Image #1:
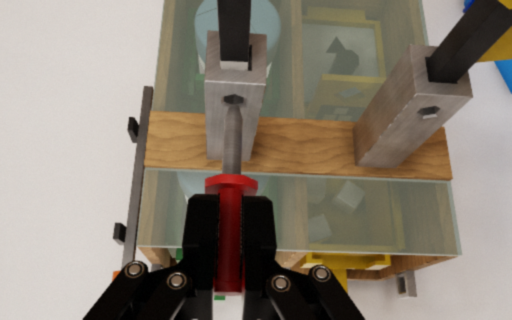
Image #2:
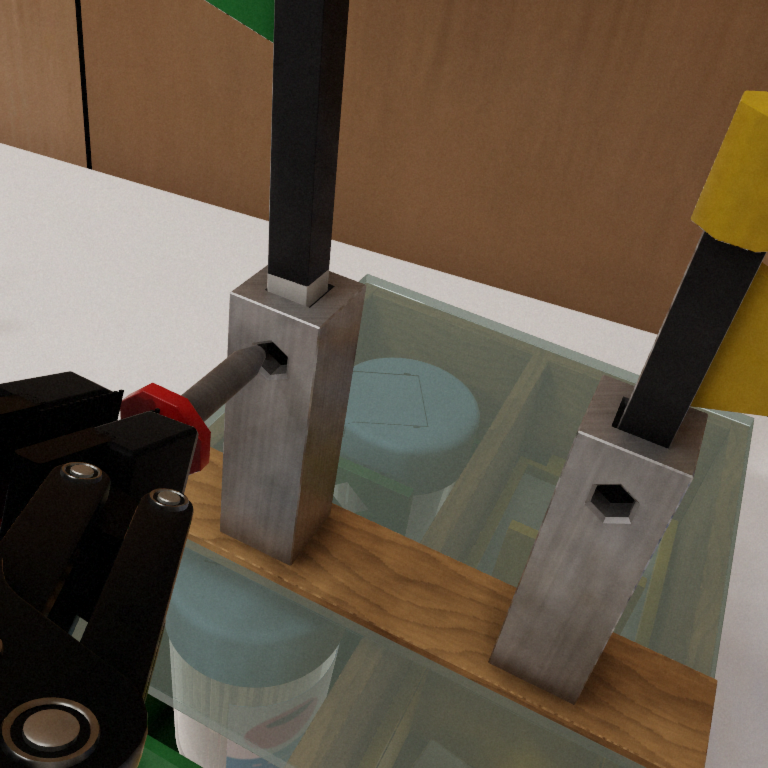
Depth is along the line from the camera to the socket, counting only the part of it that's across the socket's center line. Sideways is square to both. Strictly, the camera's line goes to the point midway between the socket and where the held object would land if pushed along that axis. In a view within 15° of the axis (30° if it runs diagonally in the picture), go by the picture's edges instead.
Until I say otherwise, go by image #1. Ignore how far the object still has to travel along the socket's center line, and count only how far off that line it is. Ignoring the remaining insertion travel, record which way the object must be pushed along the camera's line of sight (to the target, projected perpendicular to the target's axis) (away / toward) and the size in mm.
Away, 4.7 mm
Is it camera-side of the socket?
Yes.
